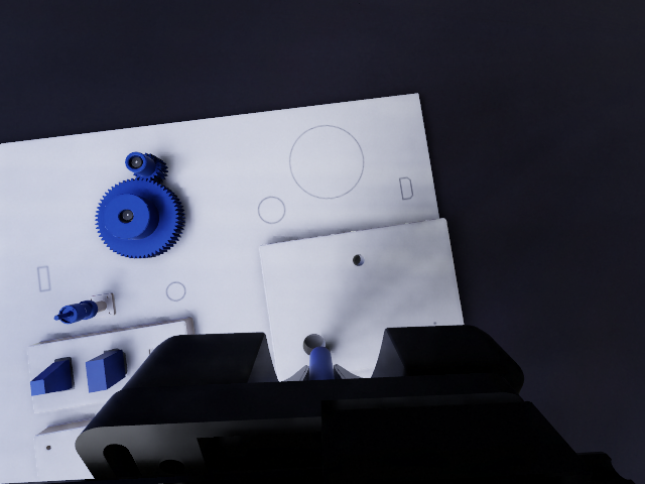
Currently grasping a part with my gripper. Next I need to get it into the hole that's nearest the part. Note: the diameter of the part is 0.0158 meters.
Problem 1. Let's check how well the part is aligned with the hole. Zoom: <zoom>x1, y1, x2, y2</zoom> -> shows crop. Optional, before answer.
<zoom>250, 300, 360, 410</zoom>
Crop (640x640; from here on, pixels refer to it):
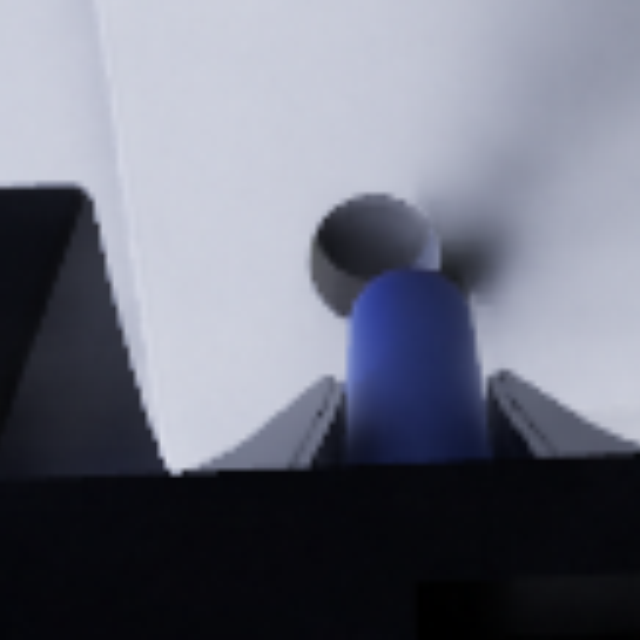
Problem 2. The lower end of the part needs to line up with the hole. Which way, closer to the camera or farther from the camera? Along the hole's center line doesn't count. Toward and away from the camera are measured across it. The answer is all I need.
closer
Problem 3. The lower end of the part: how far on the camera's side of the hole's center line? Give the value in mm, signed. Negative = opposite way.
-6.0
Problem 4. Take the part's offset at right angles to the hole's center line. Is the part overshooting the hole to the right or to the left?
right
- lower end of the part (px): (411, 329)
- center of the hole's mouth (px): (373, 259)
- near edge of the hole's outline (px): (370, 194)
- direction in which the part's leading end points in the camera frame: [-0.03, 0.04, 1.00]
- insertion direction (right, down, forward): [-0.04, 0.04, 1.00]
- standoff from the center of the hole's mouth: 7.1 mm
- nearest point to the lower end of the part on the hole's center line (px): (374, 282)
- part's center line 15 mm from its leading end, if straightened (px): (415, 390)
